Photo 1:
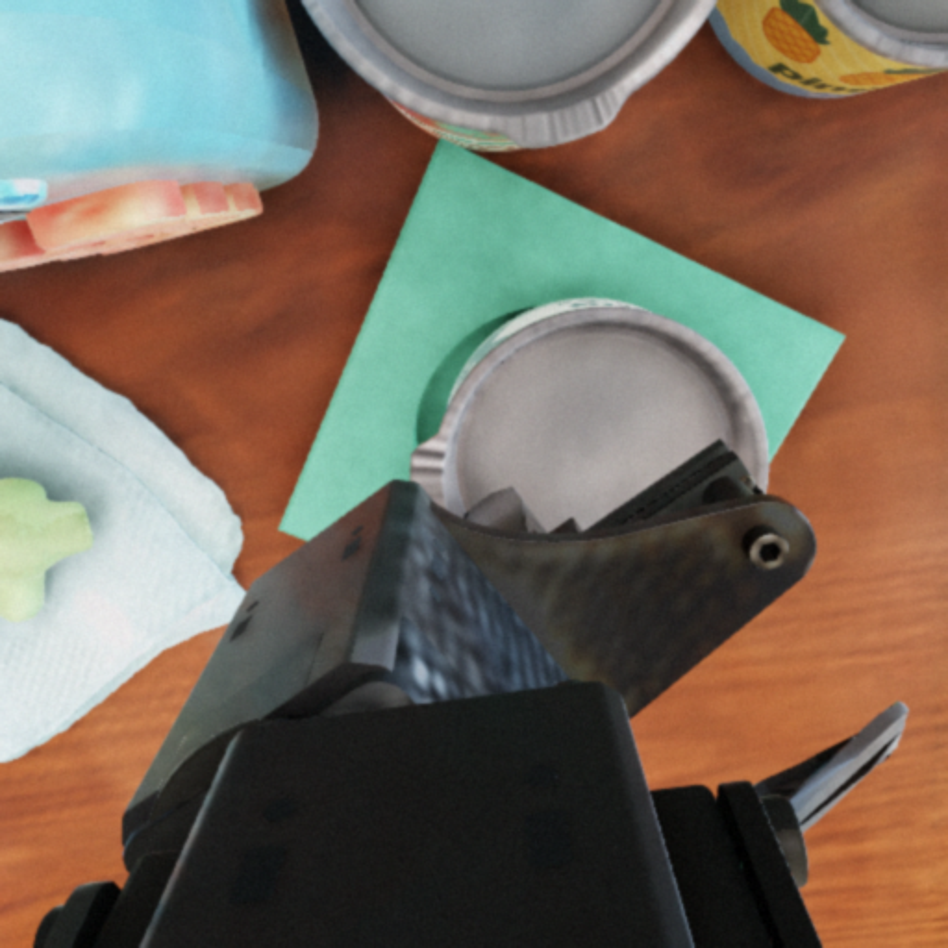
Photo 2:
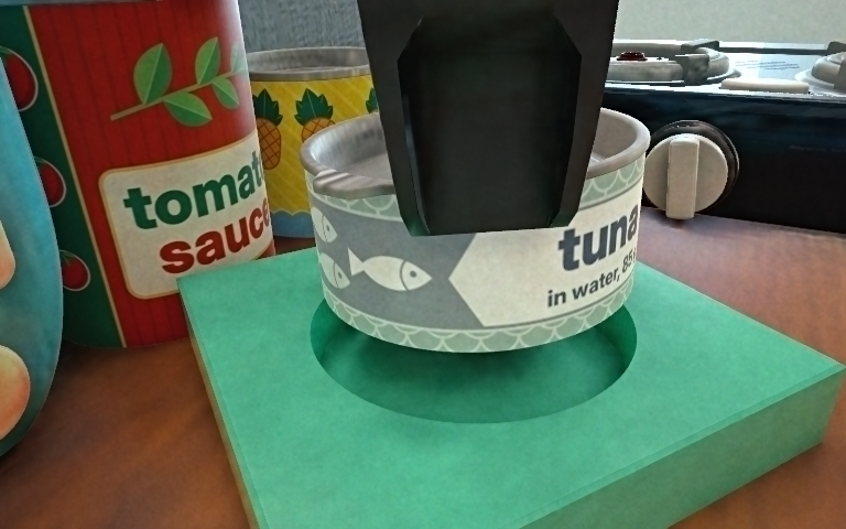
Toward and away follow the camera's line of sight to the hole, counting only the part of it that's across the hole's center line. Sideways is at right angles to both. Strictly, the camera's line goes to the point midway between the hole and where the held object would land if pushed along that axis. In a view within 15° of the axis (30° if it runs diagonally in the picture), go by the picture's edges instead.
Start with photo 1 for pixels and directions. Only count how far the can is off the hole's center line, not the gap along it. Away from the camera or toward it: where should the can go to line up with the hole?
Away from it
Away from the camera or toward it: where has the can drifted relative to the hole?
Toward it
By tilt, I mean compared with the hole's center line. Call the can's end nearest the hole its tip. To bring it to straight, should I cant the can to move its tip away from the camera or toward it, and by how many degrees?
Tip toward the camera, 3°
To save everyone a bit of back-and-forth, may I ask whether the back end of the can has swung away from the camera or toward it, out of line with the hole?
Toward
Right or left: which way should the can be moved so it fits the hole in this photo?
left
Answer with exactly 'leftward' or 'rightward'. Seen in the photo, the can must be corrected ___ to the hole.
leftward
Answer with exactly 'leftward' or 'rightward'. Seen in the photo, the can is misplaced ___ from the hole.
rightward
